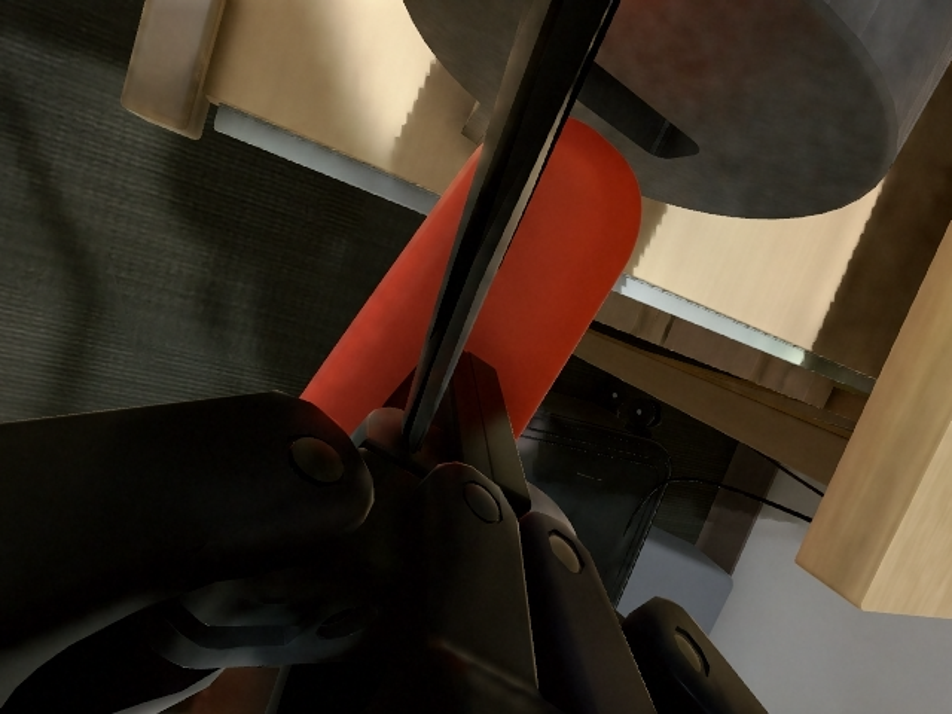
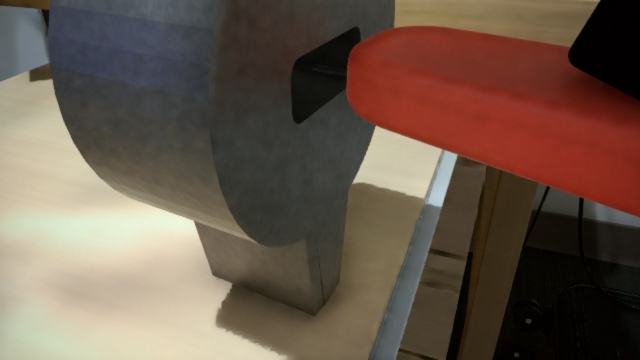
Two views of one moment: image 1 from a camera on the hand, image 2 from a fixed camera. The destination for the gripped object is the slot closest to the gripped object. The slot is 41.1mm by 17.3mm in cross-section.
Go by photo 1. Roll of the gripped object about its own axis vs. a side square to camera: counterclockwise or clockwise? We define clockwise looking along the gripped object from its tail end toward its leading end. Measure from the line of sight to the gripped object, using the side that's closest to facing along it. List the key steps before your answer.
Across its leading end, its midline runs from (560, 111) to (628, 172)
Square to the camera, that would run from (555, 115) to (634, 169)
So it's rolled about 19° clockwise
=> Clockwise
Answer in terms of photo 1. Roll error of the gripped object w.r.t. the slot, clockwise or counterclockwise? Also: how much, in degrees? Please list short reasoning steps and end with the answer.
Across its leading end, its midline runs from (560, 111) to (628, 172)
Matched to the slot, that would run from (560, 110) to (627, 172)
So it's rolled about 2° counterclockwise
=> 2 degrees counterclockwise
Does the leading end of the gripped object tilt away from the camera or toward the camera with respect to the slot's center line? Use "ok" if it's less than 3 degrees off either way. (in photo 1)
ok
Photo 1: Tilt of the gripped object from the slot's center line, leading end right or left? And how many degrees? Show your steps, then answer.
Leading end at (595, 142)
30 mm back along its center line: (511, 268)
If it were straight, that would be at (526, 277)
The difference has a component of 17.2 px left
At about 4.87 px/mm, that's 17.2 / 4.87 = 3.5 mm
Its tail end leans asin(3.5 / 30) = 7° that way, so its leading end points right
=> 7 degrees right
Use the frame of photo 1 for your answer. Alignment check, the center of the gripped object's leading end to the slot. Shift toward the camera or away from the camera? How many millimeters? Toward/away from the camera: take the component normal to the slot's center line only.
5.4 mm away
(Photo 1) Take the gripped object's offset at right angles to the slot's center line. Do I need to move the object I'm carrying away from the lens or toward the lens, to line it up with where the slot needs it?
I need to move it away from the lens.
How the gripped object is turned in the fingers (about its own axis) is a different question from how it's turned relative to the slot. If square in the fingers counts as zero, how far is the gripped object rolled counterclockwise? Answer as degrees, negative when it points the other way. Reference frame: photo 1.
1
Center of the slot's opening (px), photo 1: (614, 104)
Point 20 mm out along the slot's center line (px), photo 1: (569, 192)
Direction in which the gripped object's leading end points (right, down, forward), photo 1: [0.55, -0.83, -0.07]
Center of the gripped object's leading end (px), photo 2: (362, 61)
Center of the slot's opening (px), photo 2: (329, 71)
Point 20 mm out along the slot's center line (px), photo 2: (398, 83)
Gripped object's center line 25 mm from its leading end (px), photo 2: (454, 83)
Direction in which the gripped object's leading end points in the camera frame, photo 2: [-0.82, -0.32, 0.47]
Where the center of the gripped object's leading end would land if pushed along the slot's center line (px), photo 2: (326, 56)
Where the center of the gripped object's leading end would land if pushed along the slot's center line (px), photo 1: (620, 94)
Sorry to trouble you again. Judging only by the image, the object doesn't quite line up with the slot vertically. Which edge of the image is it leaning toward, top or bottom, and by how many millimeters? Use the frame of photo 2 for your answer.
Top, 3.8 mm
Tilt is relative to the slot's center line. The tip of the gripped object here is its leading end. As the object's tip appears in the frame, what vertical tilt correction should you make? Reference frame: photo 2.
Tip tilted down
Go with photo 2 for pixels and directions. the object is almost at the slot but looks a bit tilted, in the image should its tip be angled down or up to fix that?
its tip should be angled down.
